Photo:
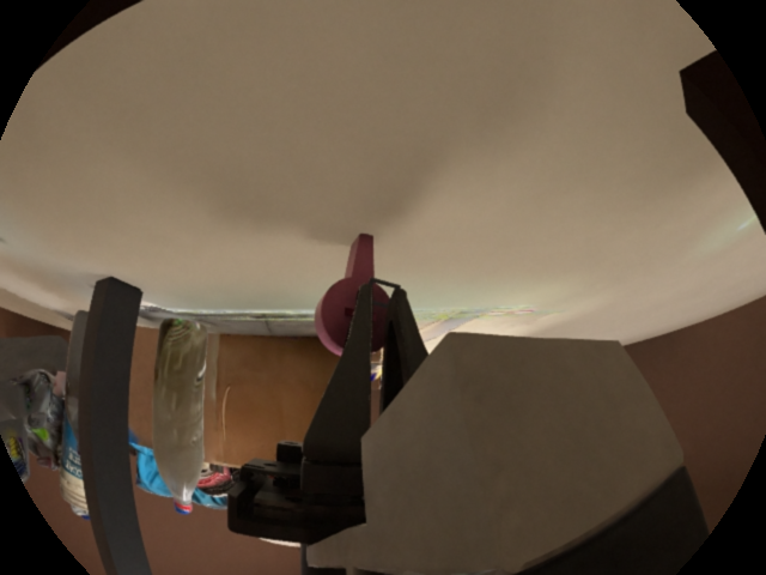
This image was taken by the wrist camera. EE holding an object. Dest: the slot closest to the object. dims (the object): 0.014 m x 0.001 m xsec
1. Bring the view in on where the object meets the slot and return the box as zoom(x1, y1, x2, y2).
zoom(320, 220, 440, 340)
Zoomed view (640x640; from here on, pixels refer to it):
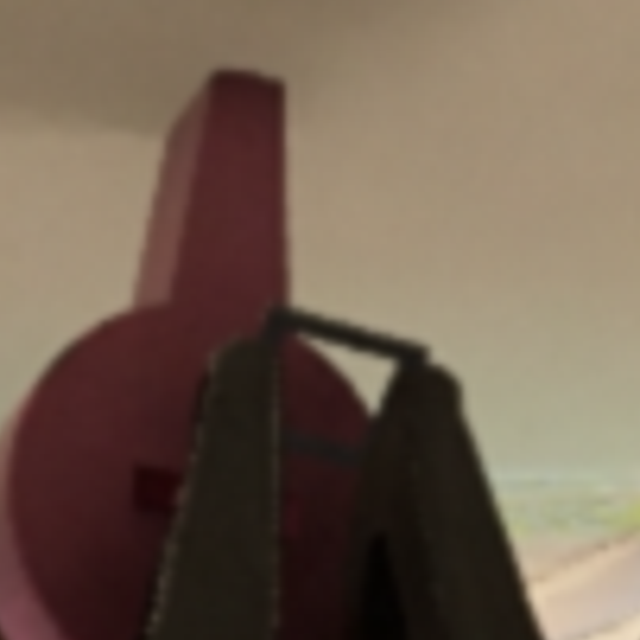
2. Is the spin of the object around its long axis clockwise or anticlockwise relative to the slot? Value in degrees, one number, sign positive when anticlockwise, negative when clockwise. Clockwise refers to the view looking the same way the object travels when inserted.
-12
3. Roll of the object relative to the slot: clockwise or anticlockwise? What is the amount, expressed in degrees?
clockwise, 12 deg
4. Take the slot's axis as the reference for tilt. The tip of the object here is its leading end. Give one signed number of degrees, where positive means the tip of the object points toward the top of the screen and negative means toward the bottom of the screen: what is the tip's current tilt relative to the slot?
-15
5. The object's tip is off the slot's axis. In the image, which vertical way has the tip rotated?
Down
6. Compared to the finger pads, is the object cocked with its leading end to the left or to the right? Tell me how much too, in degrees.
0 deg
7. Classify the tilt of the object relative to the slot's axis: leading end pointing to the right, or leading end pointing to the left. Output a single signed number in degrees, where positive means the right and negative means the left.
11
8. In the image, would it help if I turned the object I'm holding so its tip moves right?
No
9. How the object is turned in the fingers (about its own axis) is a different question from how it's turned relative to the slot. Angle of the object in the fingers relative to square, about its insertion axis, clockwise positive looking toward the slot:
+10°
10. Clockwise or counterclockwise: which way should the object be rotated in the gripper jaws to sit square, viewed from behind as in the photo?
Counterclockwise
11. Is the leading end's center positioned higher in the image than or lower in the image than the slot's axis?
higher
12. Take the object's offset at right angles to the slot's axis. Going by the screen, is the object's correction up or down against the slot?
The correction is down on the screen.
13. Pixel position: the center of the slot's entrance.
(217, 501)
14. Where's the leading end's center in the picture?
(301, 449)
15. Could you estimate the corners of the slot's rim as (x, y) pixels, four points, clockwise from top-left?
(135, 463), (299, 494), (297, 538), (131, 508)
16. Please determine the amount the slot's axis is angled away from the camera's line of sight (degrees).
26 deg
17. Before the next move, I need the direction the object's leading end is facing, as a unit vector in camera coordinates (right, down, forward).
[-0.23, 0.57, 0.79]
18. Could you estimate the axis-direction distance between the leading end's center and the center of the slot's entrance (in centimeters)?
1.11 cm
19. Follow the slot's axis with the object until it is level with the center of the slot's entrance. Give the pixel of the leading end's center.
(255, 479)
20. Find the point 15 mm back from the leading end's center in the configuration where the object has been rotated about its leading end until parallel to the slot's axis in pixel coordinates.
(373, 401)
